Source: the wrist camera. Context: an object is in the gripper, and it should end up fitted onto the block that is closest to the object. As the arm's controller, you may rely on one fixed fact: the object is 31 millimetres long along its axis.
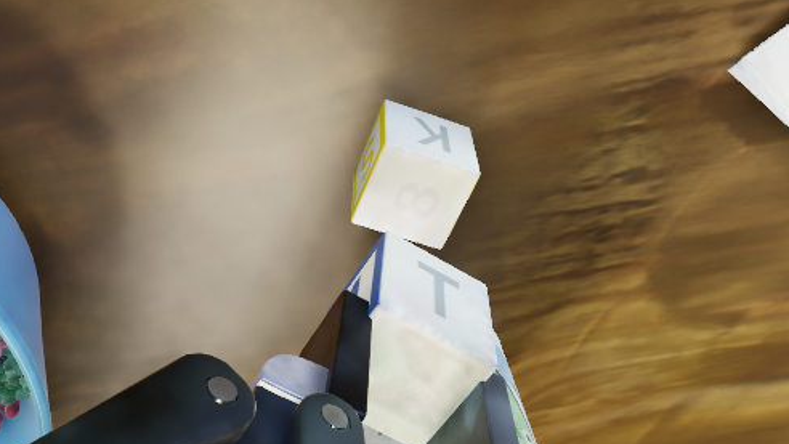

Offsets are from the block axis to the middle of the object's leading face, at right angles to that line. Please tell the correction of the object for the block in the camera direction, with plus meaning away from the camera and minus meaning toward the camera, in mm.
-6.9 mm
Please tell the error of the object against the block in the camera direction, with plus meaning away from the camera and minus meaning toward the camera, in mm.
+6.9 mm
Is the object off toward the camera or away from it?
away
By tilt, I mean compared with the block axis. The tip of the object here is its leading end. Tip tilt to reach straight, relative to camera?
7° toward the camera.
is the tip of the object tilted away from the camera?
yes
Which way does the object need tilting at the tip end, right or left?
Left
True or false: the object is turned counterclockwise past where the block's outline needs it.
False
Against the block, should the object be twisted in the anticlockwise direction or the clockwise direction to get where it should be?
anticlockwise
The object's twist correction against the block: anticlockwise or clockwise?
The twist correction is anticlockwise.
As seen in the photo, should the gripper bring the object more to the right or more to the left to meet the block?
It should bring it more to the right.
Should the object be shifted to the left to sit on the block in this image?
No
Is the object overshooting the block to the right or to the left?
left
